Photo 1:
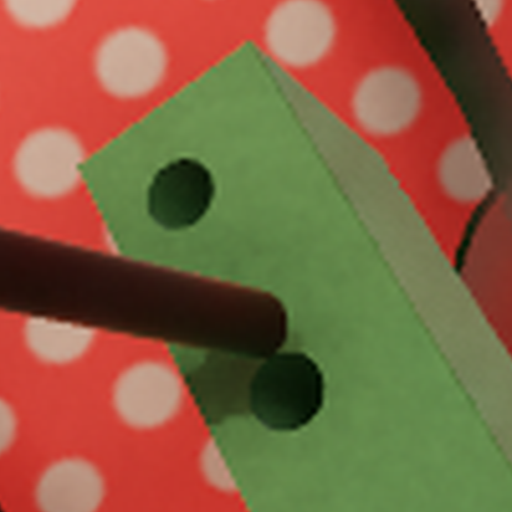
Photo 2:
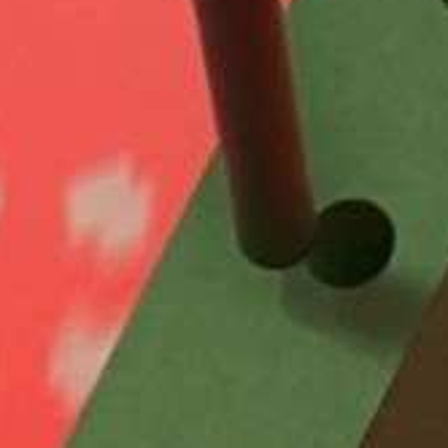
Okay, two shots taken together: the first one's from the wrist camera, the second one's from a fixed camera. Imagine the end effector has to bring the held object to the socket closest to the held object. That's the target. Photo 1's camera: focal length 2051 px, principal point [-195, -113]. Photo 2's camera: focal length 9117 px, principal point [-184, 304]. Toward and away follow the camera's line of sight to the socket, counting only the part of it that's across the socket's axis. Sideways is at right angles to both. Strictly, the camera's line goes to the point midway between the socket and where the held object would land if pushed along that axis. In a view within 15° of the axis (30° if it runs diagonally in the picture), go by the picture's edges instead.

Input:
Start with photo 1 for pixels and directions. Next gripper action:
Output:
Swing the held object's back end 12° up in the image, pivoting on its leading end. Move the held object 3 mm down in the image and 1 mm toward the camera. Then slide it straight in.
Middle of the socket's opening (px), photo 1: [286, 391]
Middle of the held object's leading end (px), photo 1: [259, 325]
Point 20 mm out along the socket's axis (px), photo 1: [161, 310]
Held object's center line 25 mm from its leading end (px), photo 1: [64, 282]
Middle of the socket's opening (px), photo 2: [348, 243]
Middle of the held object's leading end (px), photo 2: [277, 234]
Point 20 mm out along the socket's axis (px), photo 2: [263, 123]
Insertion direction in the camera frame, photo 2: [0.32, 0.37, 0.87]
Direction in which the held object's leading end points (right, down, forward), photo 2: [0.12, 0.41, 0.90]
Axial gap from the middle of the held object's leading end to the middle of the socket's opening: 6 mm
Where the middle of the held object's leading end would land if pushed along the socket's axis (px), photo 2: [302, 268]
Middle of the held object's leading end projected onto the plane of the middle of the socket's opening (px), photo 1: [293, 348]
